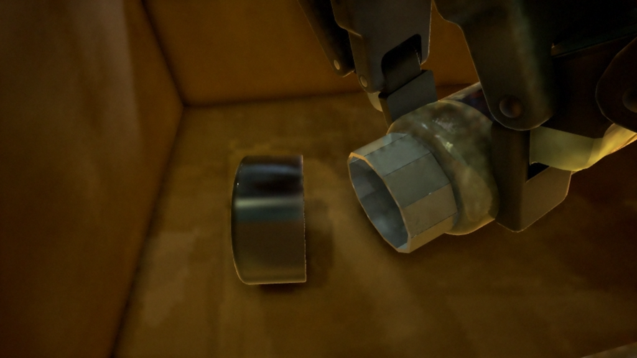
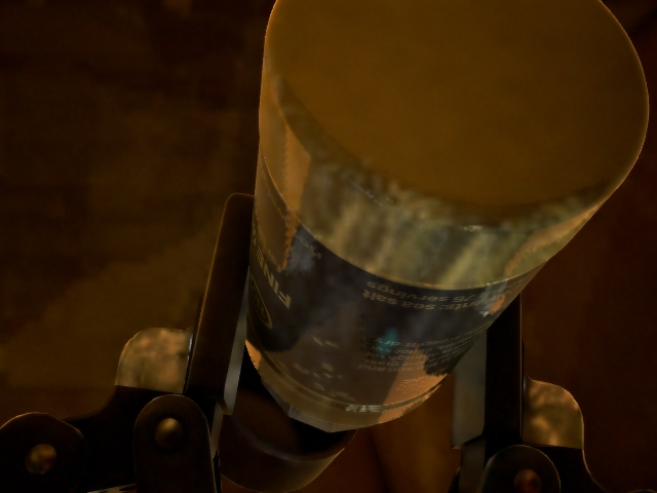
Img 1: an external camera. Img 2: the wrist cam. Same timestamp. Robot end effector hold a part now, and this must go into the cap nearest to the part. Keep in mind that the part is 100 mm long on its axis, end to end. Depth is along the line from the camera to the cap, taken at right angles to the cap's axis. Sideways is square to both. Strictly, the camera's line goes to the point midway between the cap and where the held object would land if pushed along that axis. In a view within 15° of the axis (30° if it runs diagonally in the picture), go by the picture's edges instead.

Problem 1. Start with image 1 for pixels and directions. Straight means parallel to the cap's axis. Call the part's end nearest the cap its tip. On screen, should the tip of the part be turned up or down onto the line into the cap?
up
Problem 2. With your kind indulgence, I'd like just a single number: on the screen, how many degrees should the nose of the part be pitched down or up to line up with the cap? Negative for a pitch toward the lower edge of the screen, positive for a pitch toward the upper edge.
+25°
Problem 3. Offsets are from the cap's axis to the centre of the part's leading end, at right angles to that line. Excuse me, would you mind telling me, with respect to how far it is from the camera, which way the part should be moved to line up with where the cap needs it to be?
Farther from the camera
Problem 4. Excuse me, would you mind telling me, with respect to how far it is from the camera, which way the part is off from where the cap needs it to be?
Too near the camera
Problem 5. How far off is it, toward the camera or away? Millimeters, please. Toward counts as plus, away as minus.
+4.8 mm
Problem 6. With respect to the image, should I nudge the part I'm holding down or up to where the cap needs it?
down
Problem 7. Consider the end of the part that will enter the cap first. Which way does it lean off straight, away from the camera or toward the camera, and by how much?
Toward the camera, 3°
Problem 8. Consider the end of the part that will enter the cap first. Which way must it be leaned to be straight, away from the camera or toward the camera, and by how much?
Away from the camera, 3°
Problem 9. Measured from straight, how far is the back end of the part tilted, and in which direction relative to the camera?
3°, away from the camera
